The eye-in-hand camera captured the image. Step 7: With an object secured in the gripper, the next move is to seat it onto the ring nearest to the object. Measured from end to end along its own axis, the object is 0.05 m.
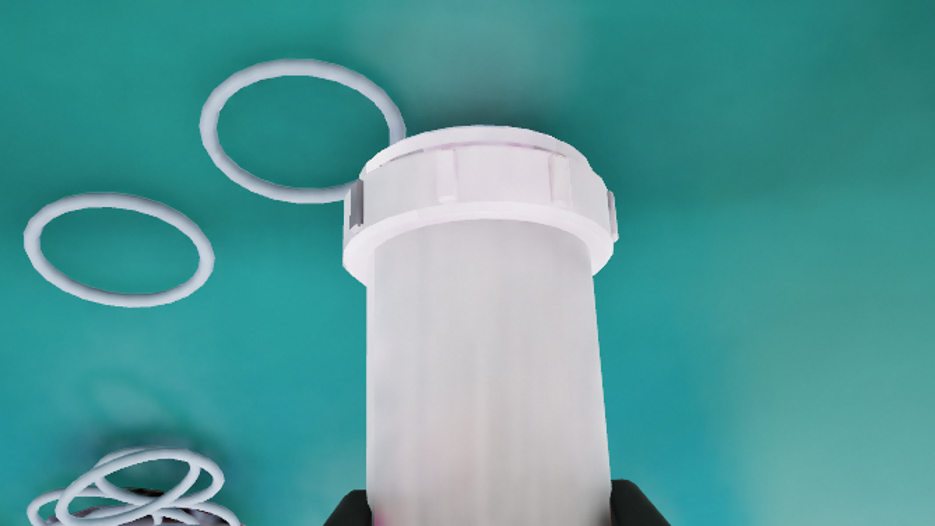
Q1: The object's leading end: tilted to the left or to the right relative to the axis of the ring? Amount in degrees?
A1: Left, 1°
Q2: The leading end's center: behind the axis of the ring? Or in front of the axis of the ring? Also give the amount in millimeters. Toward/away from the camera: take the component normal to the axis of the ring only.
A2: In front, 2.9 mm
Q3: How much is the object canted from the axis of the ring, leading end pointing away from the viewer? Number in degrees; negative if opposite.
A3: -15
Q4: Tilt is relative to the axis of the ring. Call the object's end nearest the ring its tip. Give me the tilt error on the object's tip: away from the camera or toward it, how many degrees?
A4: Toward the camera, 15°
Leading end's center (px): (475, 178)
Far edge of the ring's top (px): (309, 206)
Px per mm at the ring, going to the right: 8.5
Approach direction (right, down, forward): [-0.07, -0.78, 0.62]
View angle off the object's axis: 64°
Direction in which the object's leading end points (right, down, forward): [-0.05, -0.92, 0.40]
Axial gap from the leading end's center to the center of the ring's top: 8.1 mm
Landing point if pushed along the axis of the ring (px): (472, 126)
